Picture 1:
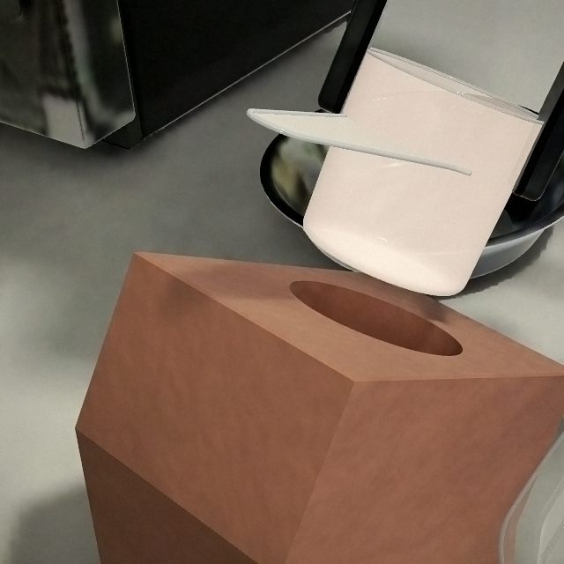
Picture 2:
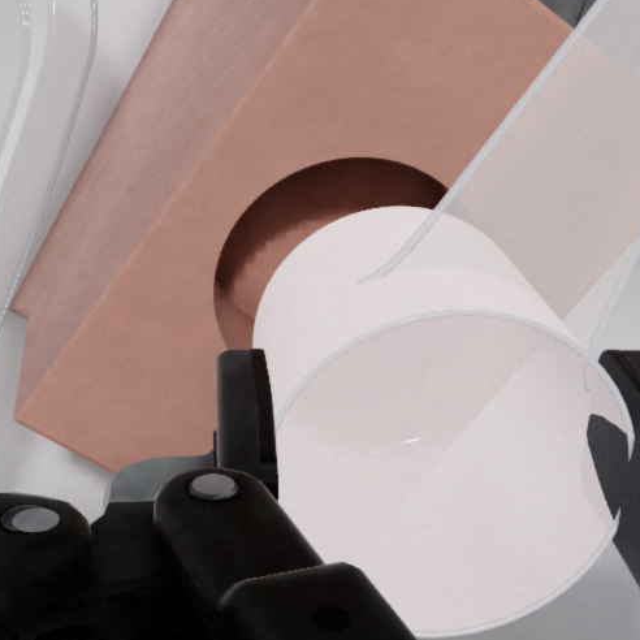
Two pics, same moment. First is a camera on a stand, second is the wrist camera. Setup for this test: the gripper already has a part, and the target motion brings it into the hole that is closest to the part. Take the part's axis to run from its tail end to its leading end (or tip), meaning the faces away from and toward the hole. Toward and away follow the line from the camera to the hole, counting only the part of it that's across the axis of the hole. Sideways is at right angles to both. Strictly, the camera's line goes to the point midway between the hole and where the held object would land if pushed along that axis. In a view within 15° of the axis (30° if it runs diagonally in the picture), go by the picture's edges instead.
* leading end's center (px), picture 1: (379, 261)
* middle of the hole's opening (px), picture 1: (376, 316)
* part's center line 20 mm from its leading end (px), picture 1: (410, 189)
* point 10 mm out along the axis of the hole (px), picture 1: (389, 280)
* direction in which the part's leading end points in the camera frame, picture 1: [-0.37, 0.90, 0.25]
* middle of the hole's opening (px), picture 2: (350, 289)
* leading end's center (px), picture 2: (388, 331)
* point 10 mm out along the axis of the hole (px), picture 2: (360, 314)
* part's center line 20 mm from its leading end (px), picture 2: (409, 386)
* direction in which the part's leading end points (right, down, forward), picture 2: [-0.04, -0.43, 0.90]
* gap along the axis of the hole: 13.4 mm
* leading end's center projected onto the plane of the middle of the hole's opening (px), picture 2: (373, 297)
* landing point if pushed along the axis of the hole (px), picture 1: (361, 310)
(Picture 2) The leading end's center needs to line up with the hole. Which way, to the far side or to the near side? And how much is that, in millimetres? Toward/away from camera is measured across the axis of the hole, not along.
3.0 mm to the near side
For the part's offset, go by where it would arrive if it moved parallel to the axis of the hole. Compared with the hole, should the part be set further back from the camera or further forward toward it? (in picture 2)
Further forward
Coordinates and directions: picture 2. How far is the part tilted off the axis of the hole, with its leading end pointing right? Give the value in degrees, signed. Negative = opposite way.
1.0
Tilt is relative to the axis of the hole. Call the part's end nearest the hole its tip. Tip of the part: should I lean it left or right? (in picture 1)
Right.
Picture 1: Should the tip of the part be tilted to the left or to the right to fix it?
The tip should be tilted to the right.
